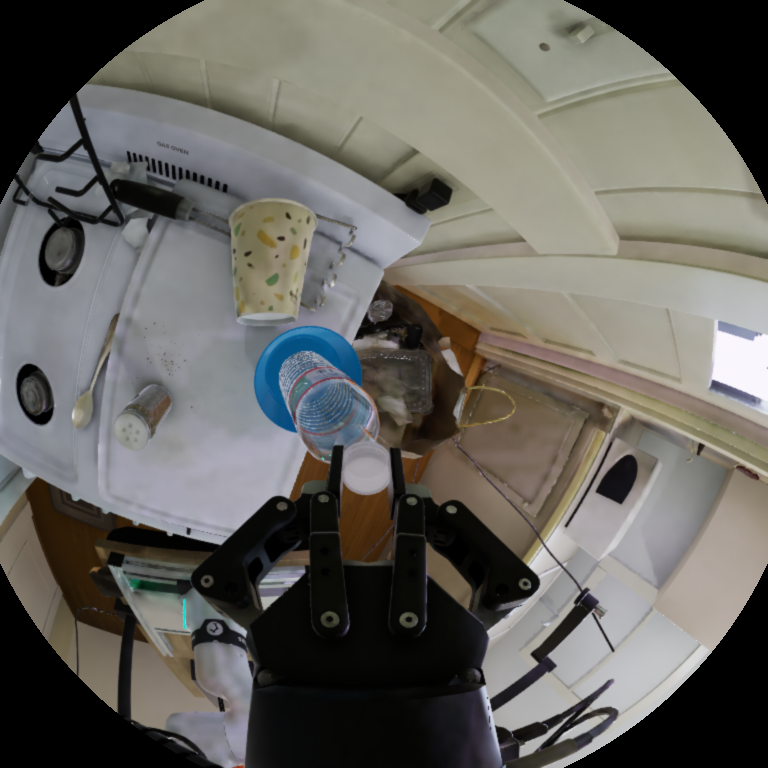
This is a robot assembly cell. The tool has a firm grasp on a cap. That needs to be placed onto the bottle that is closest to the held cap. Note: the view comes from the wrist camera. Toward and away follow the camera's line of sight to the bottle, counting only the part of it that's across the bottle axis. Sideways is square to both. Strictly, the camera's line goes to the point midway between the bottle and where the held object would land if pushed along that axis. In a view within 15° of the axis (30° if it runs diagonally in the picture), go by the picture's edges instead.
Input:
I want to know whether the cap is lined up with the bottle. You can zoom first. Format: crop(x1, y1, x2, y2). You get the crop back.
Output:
crop(310, 410, 410, 510)
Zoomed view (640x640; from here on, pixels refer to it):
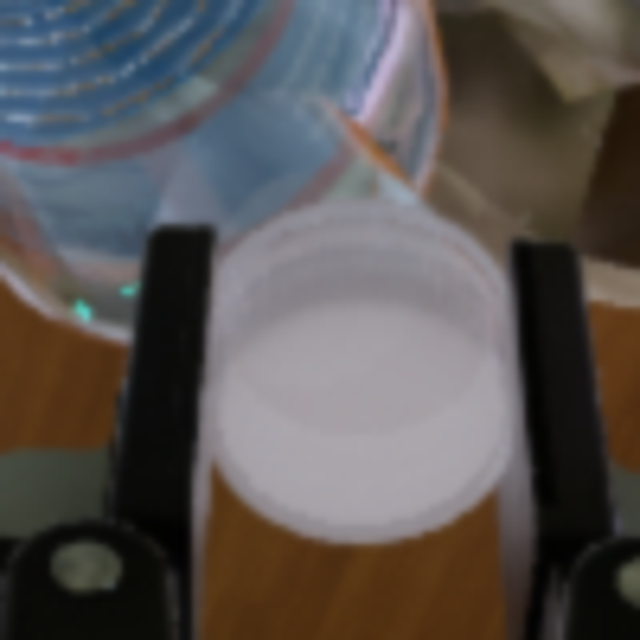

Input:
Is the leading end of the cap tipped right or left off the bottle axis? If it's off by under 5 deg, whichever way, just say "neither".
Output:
right

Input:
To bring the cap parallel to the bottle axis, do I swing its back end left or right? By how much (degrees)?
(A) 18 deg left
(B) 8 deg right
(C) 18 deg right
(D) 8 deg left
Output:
C
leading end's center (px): (359, 332)
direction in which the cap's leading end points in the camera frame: [-0.07, -0.32, 0.95]
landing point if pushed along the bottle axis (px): (324, 284)
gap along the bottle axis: 9.1 mm
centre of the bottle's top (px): (323, 278)
